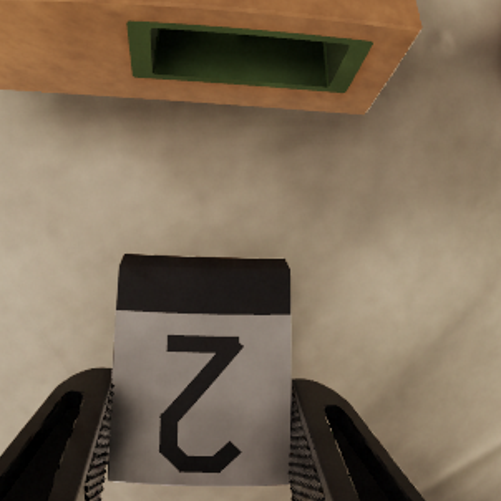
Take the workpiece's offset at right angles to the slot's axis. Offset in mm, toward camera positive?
-11.3 mm
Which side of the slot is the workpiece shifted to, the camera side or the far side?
The far side, 11.3 mm.
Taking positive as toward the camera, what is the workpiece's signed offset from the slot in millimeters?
-11.3 mm
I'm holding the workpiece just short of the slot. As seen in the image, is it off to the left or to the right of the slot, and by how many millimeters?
To the left, 5.7 mm
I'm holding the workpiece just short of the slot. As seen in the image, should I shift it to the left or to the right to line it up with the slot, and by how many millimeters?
To the right, 5.7 mm
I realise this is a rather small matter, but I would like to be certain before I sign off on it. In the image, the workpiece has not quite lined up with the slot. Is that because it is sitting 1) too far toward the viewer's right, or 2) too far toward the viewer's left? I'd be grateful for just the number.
2
